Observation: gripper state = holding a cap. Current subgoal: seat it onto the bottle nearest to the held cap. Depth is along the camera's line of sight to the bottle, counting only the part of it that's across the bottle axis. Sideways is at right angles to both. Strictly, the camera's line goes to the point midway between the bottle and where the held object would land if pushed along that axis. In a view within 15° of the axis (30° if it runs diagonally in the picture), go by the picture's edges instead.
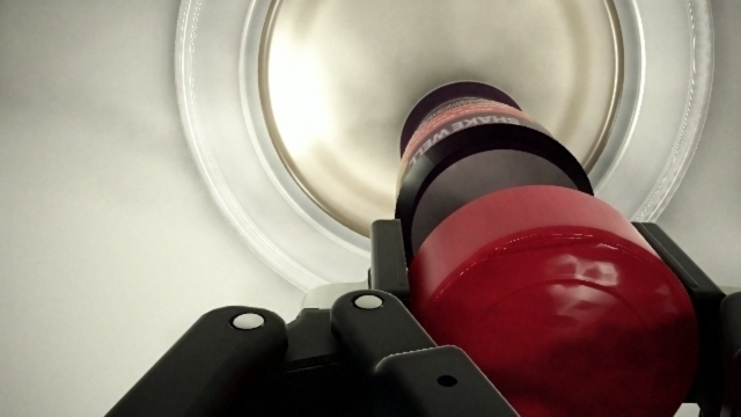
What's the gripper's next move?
Swing the cap's tail end 5° nearer to the camera, pivoting on its leading end. Shift the cap 0.30 cm nearer to the camera. Then push it straight on.
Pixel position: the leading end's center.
(528, 305)
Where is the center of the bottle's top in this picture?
(500, 236)
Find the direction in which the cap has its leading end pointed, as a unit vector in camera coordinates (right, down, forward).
[-0.01, -0.35, 0.94]
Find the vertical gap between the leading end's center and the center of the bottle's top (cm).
3.41 cm
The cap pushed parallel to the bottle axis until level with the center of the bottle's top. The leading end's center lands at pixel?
(505, 247)
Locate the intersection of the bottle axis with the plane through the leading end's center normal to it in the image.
(521, 292)
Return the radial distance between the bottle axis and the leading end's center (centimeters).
0.31 cm
